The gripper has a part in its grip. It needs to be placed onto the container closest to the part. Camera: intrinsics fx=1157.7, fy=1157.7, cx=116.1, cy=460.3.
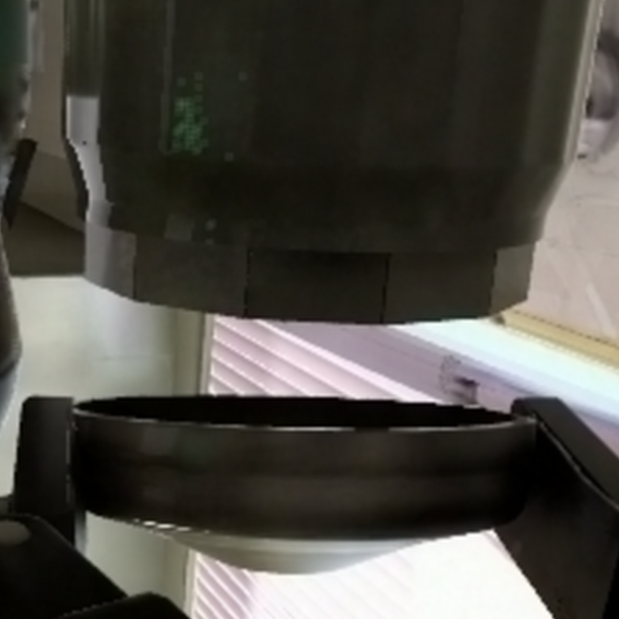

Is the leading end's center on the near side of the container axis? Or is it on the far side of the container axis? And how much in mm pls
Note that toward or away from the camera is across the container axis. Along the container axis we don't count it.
Hard to tell from this view: probably between 6.0 mm to the near side and 4.0 mm to the far side. I'd look again from closer, or from another side.

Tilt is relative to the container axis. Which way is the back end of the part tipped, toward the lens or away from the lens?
Toward the lens

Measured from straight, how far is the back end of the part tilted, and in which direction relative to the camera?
12.0°, toward the camera

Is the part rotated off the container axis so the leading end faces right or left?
left

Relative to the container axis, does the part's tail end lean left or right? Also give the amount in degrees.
3.3 degrees right
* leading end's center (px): (290, 409)
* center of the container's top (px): (298, 282)
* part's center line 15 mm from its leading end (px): (286, 511)
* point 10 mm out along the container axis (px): (292, 351)
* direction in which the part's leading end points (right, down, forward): [0.02, -0.99, -0.12]
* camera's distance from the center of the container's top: 16.9 cm
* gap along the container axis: 18.0 mm
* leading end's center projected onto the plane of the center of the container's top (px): (301, 286)
